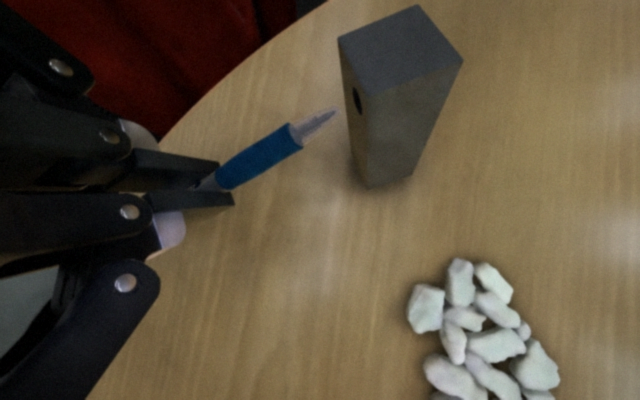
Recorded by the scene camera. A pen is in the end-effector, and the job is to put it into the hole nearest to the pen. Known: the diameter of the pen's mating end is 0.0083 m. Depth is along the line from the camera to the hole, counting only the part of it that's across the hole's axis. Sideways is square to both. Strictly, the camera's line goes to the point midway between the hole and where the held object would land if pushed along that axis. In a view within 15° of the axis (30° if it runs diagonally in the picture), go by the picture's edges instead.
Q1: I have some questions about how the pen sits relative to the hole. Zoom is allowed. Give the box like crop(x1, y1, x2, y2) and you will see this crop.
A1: crop(240, 50, 370, 180)
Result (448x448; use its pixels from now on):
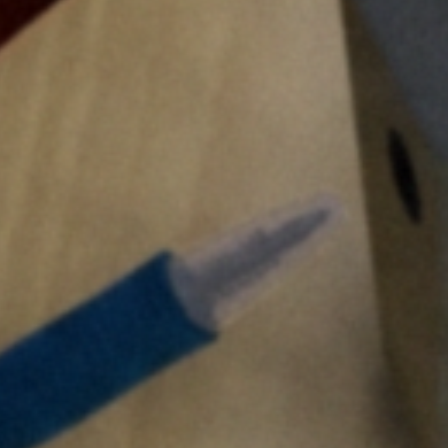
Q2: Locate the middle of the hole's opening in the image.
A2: (404, 177)
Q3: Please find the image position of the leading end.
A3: (340, 203)
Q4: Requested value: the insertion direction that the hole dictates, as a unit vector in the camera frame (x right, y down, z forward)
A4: [0.94, -0.33, -0.08]
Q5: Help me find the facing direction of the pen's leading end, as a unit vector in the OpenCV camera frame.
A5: [0.84, -0.38, -0.39]
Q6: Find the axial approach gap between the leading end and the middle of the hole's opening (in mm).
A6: 7 mm
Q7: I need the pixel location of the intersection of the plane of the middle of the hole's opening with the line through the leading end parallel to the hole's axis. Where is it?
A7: (404, 179)
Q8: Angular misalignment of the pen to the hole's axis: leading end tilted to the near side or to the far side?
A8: near side
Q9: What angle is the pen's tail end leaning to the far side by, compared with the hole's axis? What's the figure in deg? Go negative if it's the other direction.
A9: 16
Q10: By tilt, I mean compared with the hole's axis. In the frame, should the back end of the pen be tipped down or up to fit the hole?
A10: up
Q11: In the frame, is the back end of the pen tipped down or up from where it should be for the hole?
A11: down
